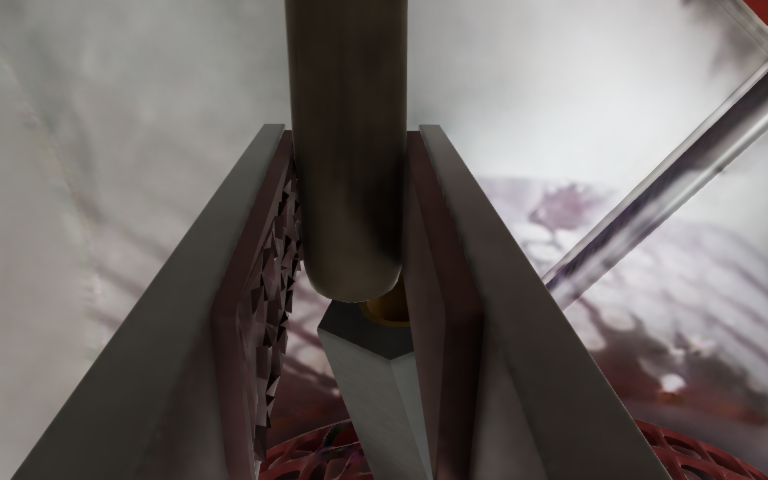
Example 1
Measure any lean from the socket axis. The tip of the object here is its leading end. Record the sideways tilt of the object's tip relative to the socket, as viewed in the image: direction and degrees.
Left, 14°
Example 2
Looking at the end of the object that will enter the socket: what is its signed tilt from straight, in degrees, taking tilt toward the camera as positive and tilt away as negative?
-5°
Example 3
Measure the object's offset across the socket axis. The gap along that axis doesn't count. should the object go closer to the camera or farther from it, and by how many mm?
farther from the camera, 1 mm
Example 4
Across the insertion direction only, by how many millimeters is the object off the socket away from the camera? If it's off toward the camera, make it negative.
-1 mm
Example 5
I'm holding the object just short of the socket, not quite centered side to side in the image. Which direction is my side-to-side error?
Leftward.
